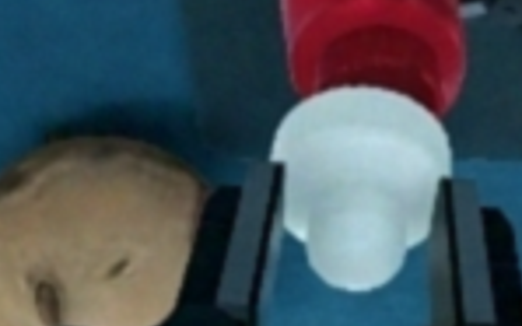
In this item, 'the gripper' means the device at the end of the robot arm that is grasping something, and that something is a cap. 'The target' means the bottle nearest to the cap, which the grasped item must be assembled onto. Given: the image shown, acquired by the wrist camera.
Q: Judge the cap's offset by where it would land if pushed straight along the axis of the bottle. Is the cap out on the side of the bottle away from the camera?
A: Yes
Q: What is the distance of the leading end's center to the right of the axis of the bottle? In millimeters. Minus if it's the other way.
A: -4.5
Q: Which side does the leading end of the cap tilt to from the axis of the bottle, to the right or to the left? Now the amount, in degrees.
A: right, 3°
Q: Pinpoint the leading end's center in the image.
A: (361, 155)
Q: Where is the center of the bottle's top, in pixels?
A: (380, 109)
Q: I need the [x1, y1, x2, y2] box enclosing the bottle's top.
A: [314, 58, 446, 155]
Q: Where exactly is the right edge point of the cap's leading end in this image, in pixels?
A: (450, 155)
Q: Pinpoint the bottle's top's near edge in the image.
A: (378, 57)
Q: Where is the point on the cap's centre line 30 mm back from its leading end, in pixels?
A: (355, 262)
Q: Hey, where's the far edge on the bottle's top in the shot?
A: (381, 155)
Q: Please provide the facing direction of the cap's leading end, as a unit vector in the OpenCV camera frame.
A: [0.02, -0.63, 0.78]
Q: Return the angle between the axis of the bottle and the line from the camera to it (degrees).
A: 43°
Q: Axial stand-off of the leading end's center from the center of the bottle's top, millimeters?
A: 11.8 mm
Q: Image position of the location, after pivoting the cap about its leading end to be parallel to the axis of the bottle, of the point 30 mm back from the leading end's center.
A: (365, 269)
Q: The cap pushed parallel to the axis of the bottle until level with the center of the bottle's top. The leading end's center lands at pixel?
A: (360, 118)
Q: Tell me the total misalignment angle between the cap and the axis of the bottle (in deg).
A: 5°
